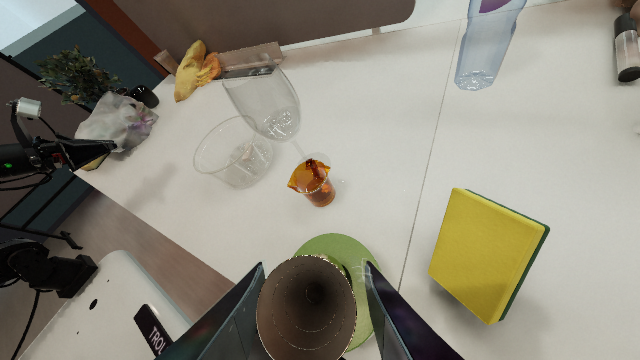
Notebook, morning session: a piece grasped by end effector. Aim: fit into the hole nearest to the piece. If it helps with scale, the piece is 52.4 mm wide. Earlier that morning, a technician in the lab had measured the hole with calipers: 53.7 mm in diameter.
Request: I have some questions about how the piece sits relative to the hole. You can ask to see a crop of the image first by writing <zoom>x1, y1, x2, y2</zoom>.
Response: <zoom>200, 140, 420, 360</zoom>
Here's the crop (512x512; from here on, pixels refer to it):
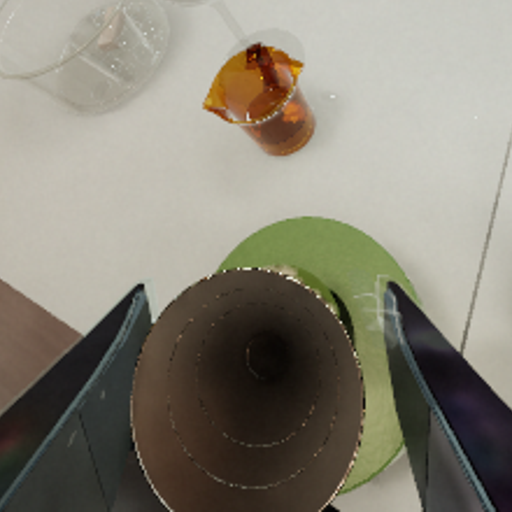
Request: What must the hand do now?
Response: Swing the piece's back end 6° toward the top of the picture and 19° away from the viewer, pivoting on its leading end. Shift the piece 1 mm toward the bottom of the picture and 1 mm away from the viewer. Then guide it straight in.
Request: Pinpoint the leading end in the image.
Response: (281, 328)
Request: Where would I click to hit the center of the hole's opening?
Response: (300, 337)
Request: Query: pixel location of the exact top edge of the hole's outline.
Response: (313, 280)
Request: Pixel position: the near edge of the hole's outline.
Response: (353, 354)
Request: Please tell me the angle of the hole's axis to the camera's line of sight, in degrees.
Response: 19
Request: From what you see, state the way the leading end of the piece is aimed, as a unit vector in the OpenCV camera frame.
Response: [0.06, 0.37, 0.93]
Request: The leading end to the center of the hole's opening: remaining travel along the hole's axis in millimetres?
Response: Hard to tell at this size: roughly 15 to 41 mm. A closer look would help.
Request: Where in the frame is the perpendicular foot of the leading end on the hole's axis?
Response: (278, 331)
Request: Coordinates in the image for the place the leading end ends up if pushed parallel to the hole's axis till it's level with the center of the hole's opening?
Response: (302, 335)
